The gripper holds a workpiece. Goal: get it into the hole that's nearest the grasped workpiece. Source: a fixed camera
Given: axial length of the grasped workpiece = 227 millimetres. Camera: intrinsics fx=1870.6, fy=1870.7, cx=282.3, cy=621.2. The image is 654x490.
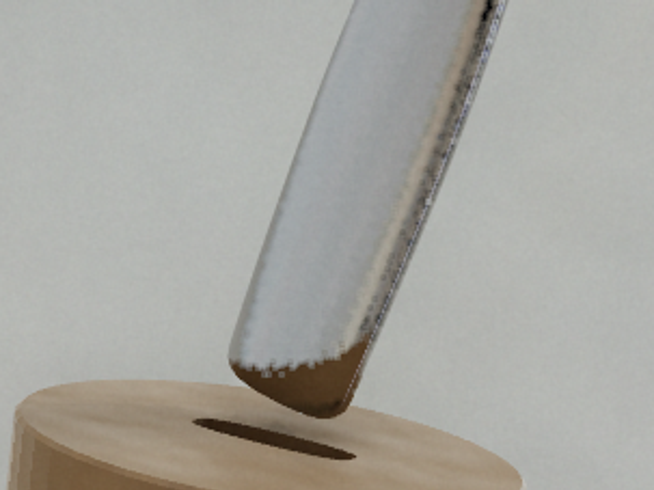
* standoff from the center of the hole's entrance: 3.5 mm
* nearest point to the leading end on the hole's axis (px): [277, 411]
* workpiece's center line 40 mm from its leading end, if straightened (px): [328, 83]
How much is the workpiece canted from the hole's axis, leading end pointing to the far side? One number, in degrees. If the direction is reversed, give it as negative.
7
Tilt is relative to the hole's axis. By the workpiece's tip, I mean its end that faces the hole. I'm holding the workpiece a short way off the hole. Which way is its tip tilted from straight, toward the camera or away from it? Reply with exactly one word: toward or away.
away
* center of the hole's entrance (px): [273, 438]
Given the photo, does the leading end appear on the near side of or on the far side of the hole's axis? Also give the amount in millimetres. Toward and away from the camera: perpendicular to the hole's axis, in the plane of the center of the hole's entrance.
far side, 9.6 mm
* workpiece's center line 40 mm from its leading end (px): [391, 103]
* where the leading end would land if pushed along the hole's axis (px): [276, 423]
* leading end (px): [280, 397]
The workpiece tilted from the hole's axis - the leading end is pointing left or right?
left
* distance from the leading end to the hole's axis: 9.6 mm
